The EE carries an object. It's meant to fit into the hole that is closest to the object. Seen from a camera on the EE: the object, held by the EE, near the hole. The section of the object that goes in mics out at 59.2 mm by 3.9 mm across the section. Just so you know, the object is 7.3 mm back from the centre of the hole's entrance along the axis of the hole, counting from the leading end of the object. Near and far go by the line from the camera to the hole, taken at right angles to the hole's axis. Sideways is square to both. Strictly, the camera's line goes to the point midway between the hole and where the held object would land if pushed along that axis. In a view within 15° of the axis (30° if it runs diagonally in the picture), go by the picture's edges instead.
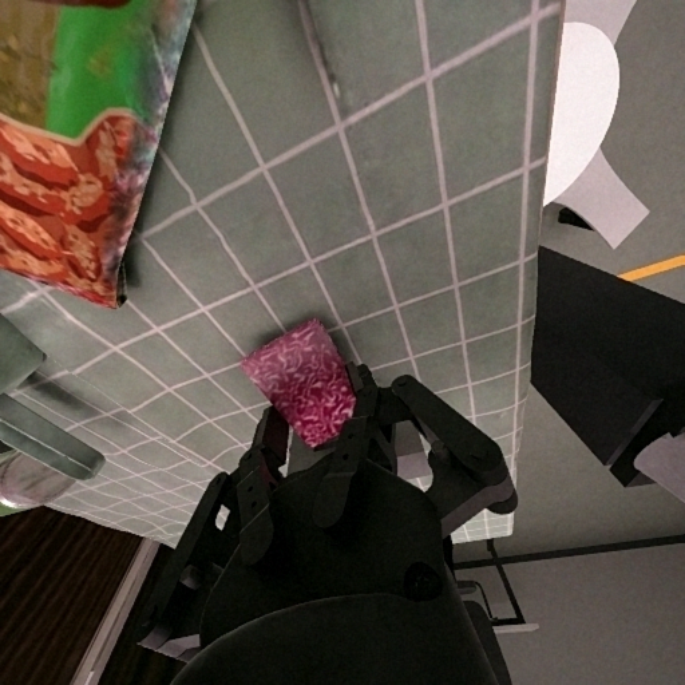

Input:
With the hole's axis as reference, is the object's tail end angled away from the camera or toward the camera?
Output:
Away
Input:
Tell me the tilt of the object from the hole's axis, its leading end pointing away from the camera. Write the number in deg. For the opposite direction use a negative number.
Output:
-14
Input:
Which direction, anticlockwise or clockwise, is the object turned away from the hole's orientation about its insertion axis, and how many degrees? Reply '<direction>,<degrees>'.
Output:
anticlockwise,12
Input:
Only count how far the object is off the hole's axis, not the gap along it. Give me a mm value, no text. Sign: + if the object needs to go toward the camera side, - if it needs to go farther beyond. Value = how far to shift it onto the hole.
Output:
6
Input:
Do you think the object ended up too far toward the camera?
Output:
No
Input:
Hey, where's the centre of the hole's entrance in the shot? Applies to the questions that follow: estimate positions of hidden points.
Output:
[348, 440]
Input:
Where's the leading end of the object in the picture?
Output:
[342, 430]
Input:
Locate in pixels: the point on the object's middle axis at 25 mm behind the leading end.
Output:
[326, 408]
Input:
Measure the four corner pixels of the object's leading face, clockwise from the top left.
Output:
[312, 444], [373, 412], [374, 415], [312, 448]
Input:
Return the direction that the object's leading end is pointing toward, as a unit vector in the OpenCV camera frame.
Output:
[0.48, 0.79, 0.38]
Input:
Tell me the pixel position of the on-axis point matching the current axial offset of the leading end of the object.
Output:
[345, 435]
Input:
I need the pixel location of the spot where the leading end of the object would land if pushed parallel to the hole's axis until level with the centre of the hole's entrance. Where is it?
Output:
[345, 435]
